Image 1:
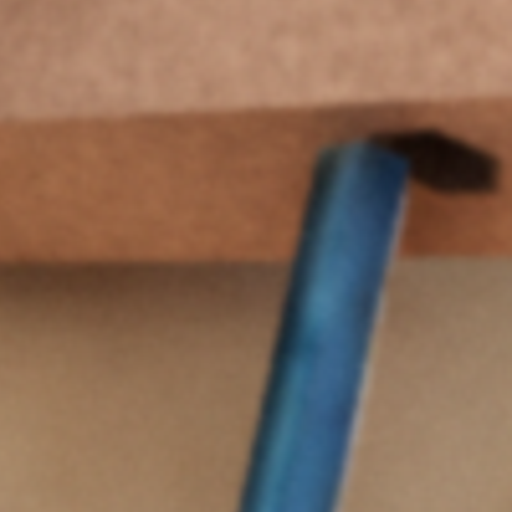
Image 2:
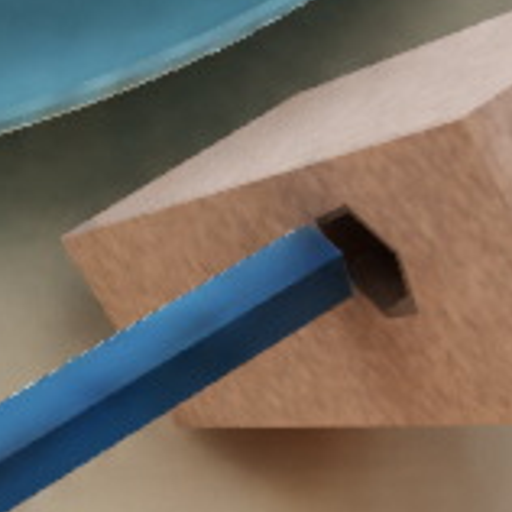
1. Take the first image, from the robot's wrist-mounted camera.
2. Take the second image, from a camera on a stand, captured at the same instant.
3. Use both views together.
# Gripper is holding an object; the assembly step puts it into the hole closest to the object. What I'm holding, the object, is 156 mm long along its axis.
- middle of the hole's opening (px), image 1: [439, 162]
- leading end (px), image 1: [368, 162]
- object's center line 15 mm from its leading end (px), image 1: [329, 342]
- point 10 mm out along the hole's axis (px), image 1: [409, 286]
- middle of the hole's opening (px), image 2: [367, 262]
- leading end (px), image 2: [323, 259]
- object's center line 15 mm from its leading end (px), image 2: [164, 355]
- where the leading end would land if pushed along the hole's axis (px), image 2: [328, 256]
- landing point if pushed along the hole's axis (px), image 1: [369, 157]
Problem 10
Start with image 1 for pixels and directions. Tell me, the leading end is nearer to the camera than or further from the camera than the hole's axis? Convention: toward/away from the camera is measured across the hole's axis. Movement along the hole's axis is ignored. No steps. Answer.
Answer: further
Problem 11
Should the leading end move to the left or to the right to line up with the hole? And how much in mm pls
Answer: 5 mm right
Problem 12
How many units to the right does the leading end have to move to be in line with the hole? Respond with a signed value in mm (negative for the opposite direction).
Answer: 5
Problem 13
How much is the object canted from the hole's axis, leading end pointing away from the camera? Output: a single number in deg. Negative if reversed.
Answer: 3.9
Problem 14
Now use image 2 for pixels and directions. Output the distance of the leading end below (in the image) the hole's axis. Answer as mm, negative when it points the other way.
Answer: -2
